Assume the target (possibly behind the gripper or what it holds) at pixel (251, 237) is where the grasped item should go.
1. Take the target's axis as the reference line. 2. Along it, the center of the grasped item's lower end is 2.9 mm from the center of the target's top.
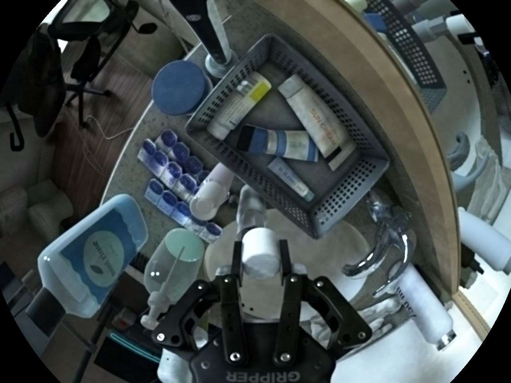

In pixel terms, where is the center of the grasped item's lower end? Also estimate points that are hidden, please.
(260, 241)

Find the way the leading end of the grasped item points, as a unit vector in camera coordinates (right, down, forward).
[0.00, -0.40, 0.92]

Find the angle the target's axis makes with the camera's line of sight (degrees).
35°

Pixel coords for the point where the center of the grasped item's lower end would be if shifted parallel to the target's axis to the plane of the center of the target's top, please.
(260, 239)

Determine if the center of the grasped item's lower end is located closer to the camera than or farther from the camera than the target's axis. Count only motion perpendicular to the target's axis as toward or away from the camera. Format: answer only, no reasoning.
Farther

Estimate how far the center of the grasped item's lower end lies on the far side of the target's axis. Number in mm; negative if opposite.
2.7

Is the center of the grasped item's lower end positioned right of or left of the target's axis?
Right

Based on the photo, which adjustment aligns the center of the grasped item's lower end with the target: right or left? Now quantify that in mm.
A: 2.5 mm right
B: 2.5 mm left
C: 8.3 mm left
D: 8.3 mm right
C

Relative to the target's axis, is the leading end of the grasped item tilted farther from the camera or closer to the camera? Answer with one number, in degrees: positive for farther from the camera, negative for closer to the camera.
-3

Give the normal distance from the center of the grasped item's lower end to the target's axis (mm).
8.8 mm
